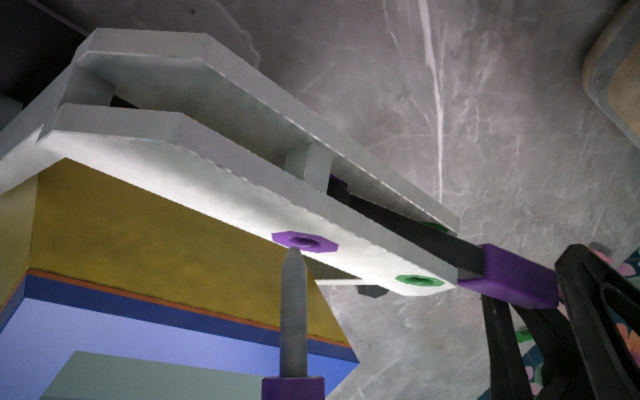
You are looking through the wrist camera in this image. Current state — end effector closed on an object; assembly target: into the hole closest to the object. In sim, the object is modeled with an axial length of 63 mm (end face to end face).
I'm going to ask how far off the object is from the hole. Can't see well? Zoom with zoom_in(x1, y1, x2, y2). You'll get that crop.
zoom_in(180, 180, 380, 380)
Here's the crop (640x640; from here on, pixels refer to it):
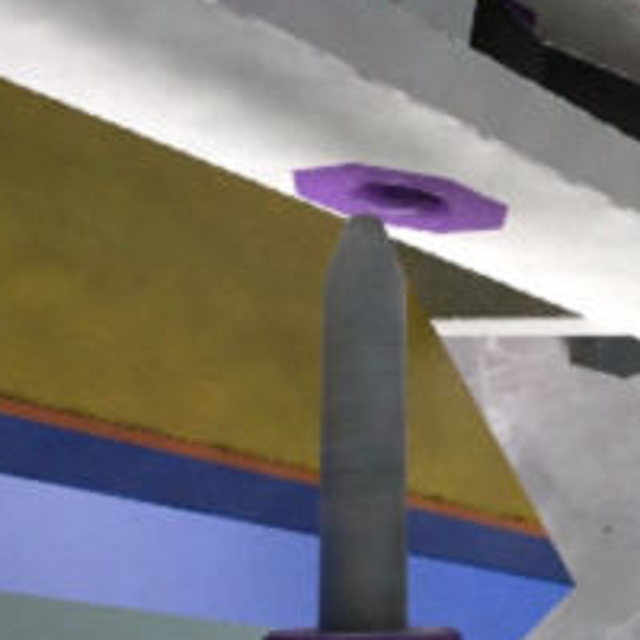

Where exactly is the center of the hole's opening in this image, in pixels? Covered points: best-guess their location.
x=399, y=200

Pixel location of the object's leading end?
x=364, y=215

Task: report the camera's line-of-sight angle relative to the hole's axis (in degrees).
75

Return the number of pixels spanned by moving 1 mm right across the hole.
12.6

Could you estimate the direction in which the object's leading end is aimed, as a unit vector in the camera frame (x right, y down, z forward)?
[-0.02, -0.95, 0.32]

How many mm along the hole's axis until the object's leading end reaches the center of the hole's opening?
3.7 mm

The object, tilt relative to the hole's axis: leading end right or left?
Left

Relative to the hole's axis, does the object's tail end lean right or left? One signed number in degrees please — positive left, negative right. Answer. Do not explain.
-10

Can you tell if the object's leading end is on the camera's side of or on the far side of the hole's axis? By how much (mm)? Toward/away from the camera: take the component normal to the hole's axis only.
8.0 mm to the camera's side

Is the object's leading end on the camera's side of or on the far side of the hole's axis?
Camera's side

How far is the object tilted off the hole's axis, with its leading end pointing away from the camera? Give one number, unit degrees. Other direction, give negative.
-1
